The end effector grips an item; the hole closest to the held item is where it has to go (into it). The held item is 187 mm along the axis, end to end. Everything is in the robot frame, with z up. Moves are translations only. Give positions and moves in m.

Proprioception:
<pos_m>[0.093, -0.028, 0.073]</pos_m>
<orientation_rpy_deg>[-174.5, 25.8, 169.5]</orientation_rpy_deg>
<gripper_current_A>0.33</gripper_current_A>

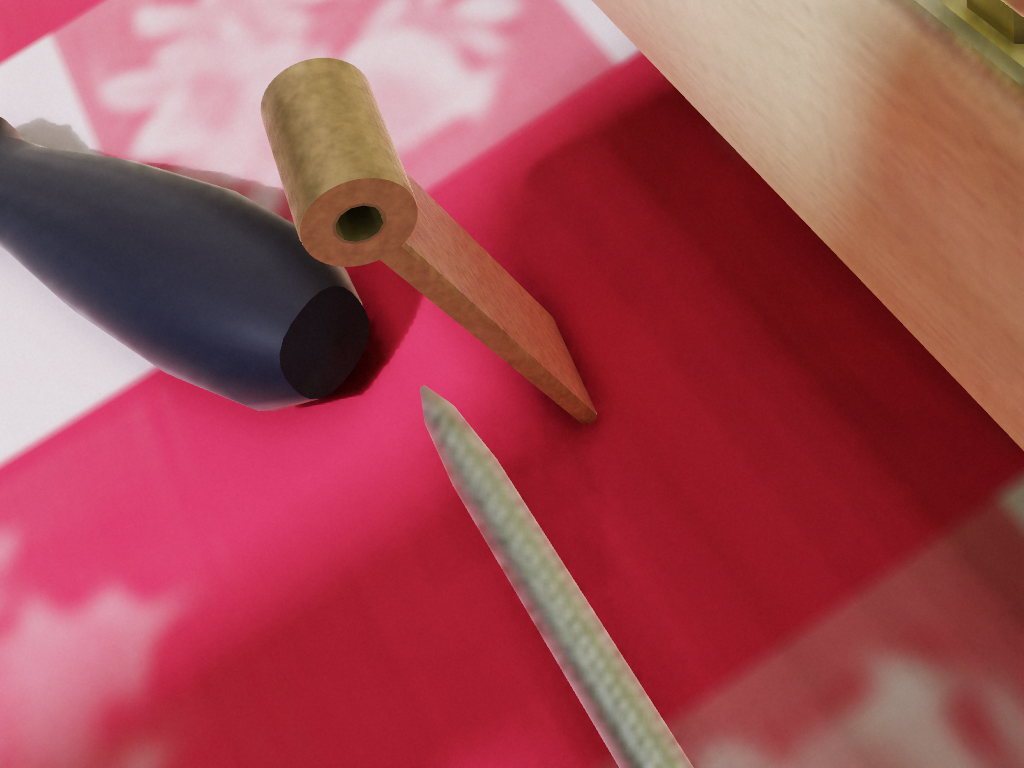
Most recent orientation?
[-174.5, 25.8, 169.5]
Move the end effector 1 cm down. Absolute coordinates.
[0.093, -0.028, 0.063]
